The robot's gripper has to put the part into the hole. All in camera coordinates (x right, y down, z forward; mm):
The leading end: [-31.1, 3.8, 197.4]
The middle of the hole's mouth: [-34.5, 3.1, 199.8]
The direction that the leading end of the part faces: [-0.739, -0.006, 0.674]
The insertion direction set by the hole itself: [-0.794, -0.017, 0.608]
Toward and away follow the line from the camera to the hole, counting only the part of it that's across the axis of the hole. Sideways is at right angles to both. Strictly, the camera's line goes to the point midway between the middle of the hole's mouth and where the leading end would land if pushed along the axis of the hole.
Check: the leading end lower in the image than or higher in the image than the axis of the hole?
Lower
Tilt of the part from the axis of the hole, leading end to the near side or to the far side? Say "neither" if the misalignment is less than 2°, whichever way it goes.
Far side
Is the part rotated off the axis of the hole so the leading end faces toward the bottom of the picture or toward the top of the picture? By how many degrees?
0°
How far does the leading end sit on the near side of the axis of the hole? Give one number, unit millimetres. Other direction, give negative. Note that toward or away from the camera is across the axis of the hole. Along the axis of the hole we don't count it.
-0.2
